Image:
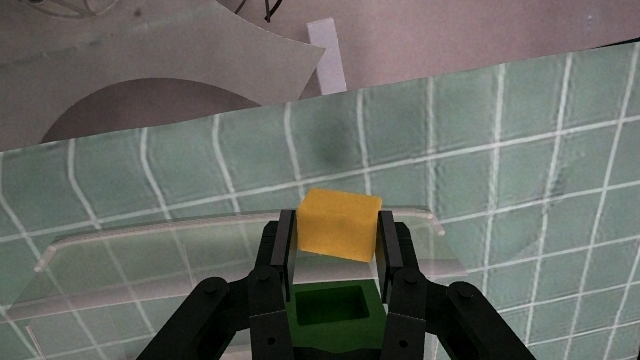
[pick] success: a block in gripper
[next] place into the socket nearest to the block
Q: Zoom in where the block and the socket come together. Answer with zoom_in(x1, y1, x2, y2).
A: zoom_in(170, 140, 390, 360)
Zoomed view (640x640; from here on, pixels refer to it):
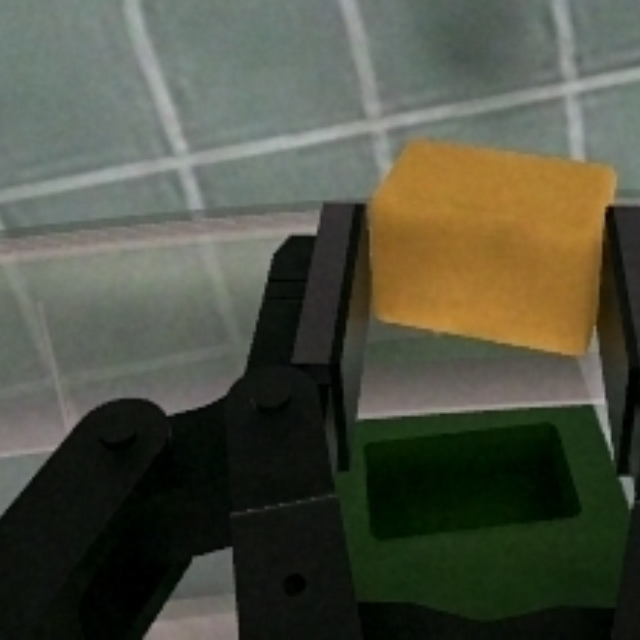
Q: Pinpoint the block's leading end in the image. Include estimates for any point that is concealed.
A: (492, 302)
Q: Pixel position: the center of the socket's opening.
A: (468, 477)
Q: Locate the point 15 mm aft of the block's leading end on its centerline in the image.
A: (494, 227)
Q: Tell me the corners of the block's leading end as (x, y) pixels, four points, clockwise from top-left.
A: (412, 250), (608, 282), (586, 363), (371, 323)
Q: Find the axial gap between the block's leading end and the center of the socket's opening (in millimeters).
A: 35.3 mm
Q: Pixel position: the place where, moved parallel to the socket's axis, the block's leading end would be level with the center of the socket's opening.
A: (494, 456)
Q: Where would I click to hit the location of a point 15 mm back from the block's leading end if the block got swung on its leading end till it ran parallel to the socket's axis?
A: (492, 228)
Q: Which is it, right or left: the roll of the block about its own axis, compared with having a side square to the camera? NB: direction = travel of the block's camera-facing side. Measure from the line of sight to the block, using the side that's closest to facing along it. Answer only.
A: Left
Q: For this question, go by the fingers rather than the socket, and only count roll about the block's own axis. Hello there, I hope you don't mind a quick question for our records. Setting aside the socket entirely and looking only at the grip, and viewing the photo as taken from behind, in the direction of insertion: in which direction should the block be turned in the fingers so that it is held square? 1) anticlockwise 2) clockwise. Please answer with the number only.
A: 1
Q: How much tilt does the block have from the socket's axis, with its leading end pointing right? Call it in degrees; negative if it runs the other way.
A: -1
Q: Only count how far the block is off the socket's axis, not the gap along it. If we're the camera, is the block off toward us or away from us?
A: away from us
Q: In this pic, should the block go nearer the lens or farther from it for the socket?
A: Nearer
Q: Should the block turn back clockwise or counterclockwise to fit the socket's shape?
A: counterclockwise
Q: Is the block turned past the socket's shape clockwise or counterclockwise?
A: clockwise
